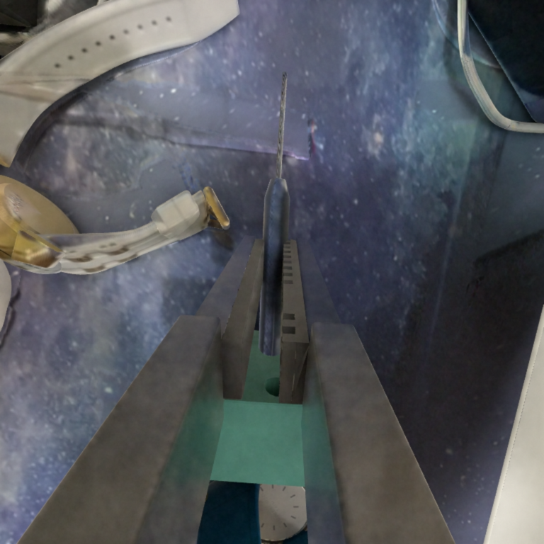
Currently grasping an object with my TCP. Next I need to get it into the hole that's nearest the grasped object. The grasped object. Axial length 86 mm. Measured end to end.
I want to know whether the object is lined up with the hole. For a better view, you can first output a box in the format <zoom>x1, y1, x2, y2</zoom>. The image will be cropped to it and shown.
<zoom>140, 200, 380, 440</zoom>
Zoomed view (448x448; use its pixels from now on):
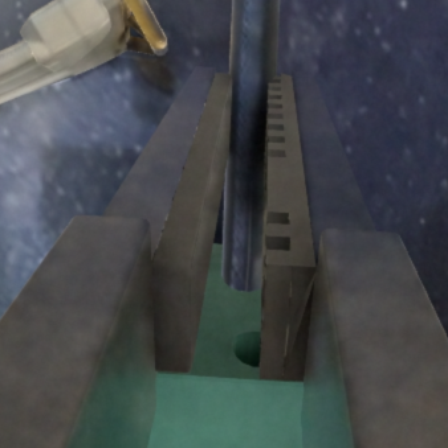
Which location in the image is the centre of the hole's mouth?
(257, 348)
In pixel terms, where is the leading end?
(245, 281)
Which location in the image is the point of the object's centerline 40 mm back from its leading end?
(255, 50)
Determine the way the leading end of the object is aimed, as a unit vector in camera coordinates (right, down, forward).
[-0.04, 0.99, 0.11]
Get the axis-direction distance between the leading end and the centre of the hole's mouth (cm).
1.20 cm
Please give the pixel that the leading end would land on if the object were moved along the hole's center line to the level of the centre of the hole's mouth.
(241, 346)
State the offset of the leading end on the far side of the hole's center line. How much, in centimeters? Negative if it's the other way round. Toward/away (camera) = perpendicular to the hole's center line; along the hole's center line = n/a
0.01
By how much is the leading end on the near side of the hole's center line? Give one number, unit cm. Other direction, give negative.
-0.01
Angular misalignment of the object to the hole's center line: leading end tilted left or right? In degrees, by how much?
right, 0.8°
